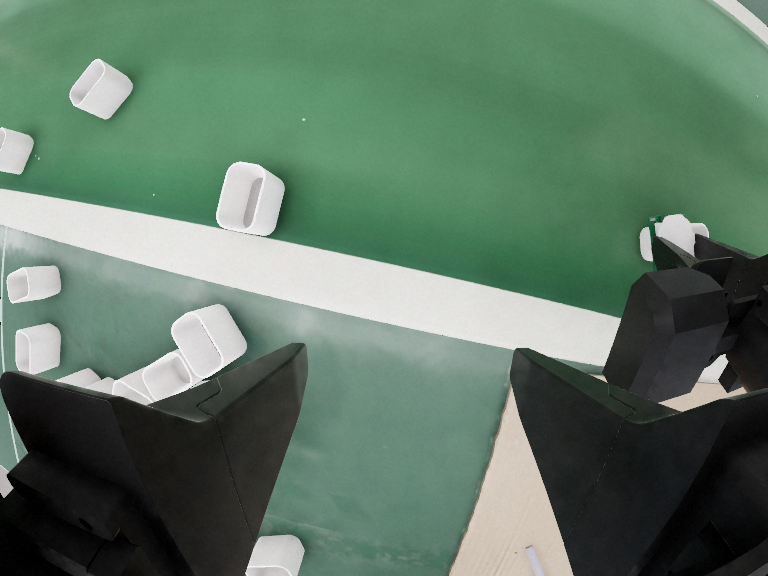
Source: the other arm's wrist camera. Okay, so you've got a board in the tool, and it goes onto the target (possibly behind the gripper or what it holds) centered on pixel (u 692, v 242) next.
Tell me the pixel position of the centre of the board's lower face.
[669, 242]
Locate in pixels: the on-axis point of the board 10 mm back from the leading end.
[678, 242]
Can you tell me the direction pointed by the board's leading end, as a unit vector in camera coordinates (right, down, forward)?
[0.01, -0.09, 1.00]
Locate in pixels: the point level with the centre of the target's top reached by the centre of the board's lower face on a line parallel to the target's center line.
[665, 242]
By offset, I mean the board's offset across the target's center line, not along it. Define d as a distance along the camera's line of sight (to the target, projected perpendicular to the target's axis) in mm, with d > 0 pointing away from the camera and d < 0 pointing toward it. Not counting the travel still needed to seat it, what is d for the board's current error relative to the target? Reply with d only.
-28
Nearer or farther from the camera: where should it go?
farther
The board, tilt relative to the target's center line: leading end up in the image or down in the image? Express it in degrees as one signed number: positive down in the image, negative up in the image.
-1
